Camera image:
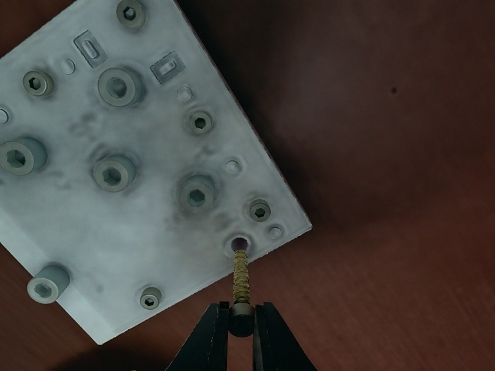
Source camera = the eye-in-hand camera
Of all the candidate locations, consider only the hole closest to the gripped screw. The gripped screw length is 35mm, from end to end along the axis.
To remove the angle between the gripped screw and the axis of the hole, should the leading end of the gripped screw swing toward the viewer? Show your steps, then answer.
If it were straight, the gripped screw would be seen about 30° from end-on
It's seen about 34° from end-on
Its back end leans 34 - 30 = 4° away from the viewer, so its leading end points toward the viewer
Answer: no
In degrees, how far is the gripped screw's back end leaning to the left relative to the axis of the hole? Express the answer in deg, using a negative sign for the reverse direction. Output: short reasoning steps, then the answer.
Leading end at [240, 253]
30 mm back along its center line: [242, 313]
If it were straight, that would be at [239, 308]
The difference has a component of 2.4 px to the right
At about 3.55 px/mm, that's 2.4 / 3.55 = 0.7 mm
Its back end leans asin(0.7 / 30) = 1° that way, so its leading end points to the left
Answer: -1
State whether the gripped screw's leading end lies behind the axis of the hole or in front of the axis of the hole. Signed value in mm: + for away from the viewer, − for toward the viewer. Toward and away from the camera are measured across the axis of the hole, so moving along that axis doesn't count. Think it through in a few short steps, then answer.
Leading end at [240, 253], hole at [239, 245]
Gap along the axis ≈ 12.3 mm
Pushed straight in, it lands at [240, 238]
Its miss has a component of 7.2 px toward the viewer
Scale that way ≈ 2.22 px/mm
Offset = 7.2 / 2.22 = 3.2 mm
Answer: -3.2
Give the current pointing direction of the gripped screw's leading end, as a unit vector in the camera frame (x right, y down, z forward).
[-0.03, -0.38, 0.93]
